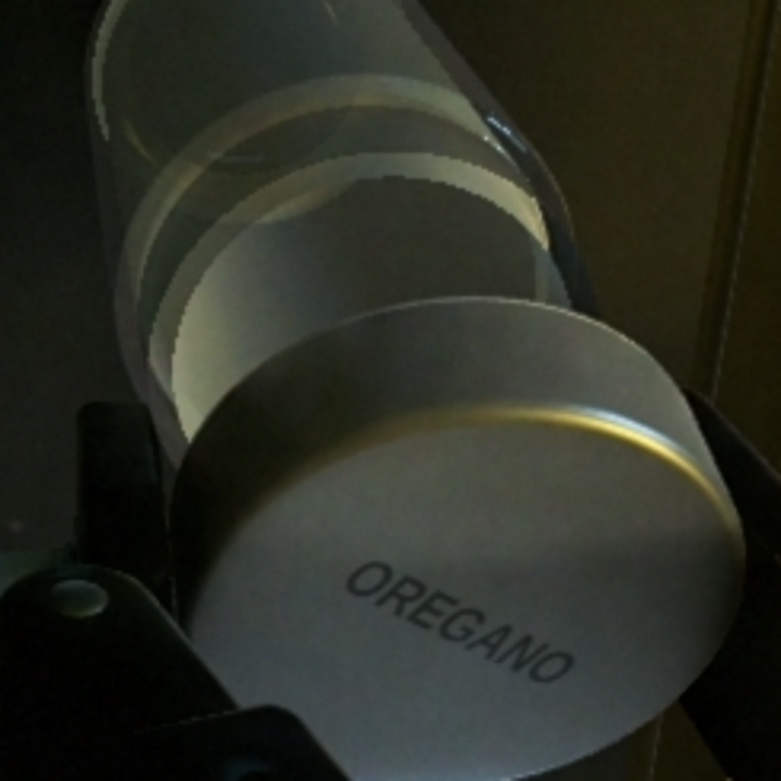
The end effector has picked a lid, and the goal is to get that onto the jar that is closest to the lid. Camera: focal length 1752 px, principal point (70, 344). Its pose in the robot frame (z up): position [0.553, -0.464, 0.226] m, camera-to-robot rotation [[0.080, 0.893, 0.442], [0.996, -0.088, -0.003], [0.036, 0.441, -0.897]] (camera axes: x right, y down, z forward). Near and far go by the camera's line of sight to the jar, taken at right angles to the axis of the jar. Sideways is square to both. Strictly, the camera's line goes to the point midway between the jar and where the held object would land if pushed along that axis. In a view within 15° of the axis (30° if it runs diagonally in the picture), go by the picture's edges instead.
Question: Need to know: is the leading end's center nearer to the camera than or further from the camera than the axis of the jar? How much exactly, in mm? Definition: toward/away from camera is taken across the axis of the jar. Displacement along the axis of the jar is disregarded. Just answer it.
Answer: 10 mm further
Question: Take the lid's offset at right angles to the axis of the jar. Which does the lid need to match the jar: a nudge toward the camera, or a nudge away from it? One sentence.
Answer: It needs a nudge toward the camera.
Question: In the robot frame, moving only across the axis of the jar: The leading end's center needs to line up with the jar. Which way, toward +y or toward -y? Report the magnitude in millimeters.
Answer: 3 mm -y
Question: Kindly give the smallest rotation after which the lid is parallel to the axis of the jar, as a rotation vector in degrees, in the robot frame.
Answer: [-2, -13, 0]
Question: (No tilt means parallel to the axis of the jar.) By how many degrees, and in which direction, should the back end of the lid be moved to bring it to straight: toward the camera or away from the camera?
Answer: 11.3°, toward the camera
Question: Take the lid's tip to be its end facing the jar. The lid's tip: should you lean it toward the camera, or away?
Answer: away
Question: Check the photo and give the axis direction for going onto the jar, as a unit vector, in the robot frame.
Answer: [0.00, 0.00, -1.00]
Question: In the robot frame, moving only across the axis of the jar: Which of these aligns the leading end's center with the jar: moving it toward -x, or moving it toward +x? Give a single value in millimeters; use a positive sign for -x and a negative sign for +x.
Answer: 9
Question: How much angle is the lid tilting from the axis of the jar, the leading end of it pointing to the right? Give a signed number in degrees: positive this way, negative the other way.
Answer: 5.8
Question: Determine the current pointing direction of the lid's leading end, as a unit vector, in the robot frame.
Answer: [-0.22, 0.03, -0.98]
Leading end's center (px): (430, 501)
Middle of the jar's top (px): (350, 307)
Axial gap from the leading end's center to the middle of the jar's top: 20 mm
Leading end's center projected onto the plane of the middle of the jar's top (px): (383, 390)
